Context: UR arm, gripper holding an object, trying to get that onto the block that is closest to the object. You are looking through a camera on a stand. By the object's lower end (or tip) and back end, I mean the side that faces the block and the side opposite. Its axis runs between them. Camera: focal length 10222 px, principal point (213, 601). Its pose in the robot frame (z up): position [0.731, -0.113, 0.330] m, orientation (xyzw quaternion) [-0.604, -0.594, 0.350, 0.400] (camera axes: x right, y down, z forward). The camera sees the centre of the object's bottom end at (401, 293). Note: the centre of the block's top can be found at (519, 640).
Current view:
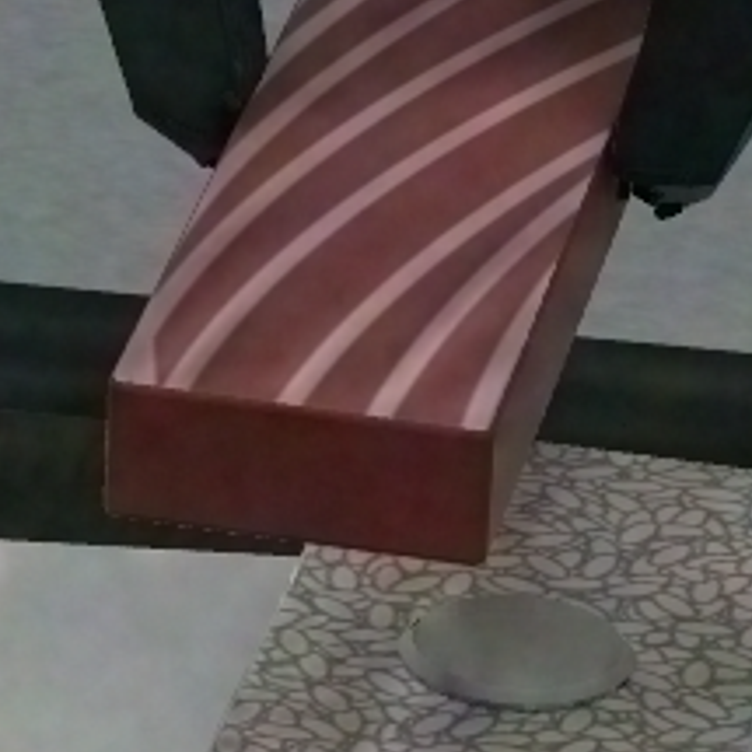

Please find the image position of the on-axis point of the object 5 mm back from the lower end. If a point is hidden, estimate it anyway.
(404, 224)
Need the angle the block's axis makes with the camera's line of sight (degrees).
64.1°
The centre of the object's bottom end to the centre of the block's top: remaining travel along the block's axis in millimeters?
25.9 mm
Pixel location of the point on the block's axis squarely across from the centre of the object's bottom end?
(544, 289)
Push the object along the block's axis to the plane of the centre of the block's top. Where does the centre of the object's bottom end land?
(378, 645)
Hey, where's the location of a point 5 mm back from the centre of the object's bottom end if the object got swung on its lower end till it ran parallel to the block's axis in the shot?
(405, 224)
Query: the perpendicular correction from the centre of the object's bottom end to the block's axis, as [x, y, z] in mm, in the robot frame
[-1.2, 9.6, 0.0]
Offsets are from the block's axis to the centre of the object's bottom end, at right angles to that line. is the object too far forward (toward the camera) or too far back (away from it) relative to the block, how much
too far forward, 2.2 mm
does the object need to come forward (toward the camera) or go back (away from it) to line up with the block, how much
back, 2.2 mm
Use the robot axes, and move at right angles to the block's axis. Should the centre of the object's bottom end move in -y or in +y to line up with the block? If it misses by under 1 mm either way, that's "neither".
+y
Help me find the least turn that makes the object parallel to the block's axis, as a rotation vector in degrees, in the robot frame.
[-1, -1, 0]
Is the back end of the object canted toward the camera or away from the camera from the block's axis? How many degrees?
toward, 1.6°
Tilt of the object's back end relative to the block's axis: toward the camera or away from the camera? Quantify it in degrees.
toward, 1.6°
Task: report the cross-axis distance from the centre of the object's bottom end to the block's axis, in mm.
9.6 mm
